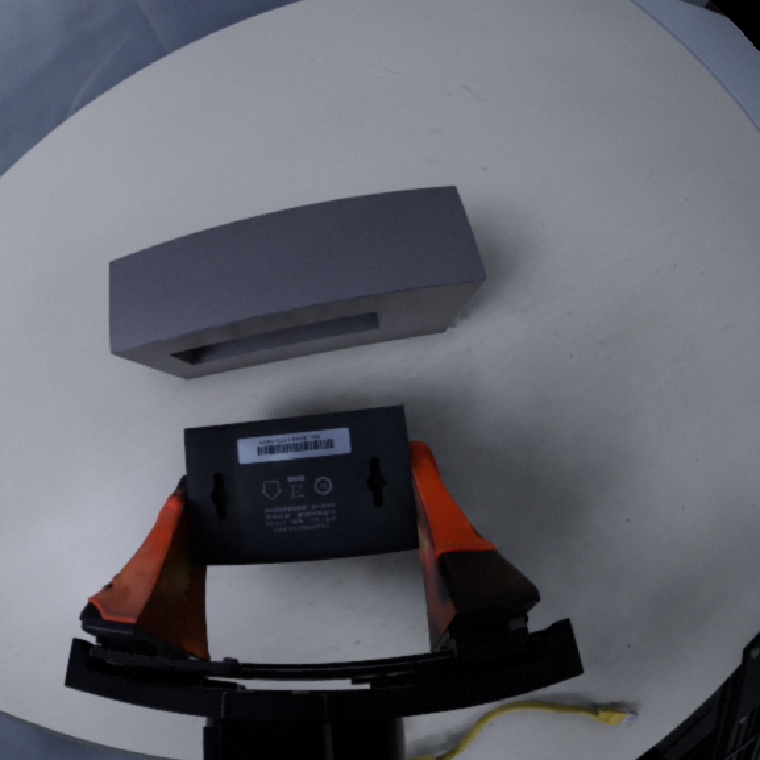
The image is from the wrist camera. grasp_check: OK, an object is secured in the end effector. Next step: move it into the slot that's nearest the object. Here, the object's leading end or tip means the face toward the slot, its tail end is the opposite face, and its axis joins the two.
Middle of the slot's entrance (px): (277, 339)
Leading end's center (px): (294, 421)
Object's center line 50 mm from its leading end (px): (306, 550)
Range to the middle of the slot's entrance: 15.5 cm
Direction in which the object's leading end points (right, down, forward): [-0.10, -0.98, 0.17]
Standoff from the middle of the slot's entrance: 32.8 mm
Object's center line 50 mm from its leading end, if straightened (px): (315, 547)
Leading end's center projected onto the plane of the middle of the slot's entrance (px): (281, 340)

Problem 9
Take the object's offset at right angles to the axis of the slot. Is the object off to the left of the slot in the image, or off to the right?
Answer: It's off to the right.

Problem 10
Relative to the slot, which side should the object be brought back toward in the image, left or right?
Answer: Left

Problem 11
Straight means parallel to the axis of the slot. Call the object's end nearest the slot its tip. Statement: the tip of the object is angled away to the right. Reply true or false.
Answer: true

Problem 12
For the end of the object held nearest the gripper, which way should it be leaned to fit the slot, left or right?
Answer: right

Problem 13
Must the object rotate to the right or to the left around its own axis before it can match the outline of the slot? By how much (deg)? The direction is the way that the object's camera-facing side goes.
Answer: Left, 3°

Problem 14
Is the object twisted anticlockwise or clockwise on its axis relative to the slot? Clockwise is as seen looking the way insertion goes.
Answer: Clockwise

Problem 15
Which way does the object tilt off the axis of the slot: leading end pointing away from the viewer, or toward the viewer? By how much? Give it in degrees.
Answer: Away, 5°

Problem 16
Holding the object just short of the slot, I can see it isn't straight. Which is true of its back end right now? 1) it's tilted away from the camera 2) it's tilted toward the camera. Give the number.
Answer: 2
